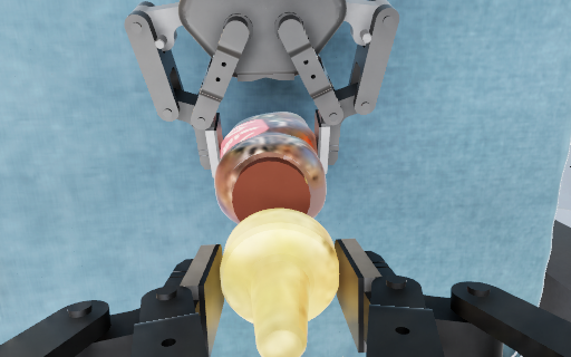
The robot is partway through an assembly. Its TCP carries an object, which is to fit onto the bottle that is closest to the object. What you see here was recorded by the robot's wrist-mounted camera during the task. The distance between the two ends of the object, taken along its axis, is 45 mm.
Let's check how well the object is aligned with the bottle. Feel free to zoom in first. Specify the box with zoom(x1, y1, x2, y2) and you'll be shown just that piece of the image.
zoom(70, 27, 400, 357)
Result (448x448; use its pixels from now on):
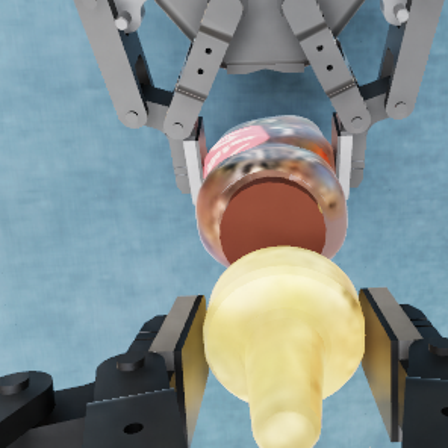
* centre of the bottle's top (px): x=272, y=234
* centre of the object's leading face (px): x=283, y=315
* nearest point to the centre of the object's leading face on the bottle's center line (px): x=275, y=282
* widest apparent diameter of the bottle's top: 107 px
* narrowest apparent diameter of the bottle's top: 100 px
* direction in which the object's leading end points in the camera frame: [-0.03, -0.29, 0.96]
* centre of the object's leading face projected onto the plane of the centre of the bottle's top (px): x=279, y=261
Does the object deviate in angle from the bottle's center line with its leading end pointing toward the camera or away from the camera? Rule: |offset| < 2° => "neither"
neither
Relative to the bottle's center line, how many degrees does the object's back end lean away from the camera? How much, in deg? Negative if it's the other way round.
1
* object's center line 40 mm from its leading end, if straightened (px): x=290, y=406
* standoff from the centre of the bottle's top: 4.03 cm
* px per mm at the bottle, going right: 2.9
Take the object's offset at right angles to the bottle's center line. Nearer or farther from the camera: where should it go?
nearer
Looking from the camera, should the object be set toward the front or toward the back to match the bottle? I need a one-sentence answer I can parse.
It should be set toward the front.
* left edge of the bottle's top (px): x=219, y=237
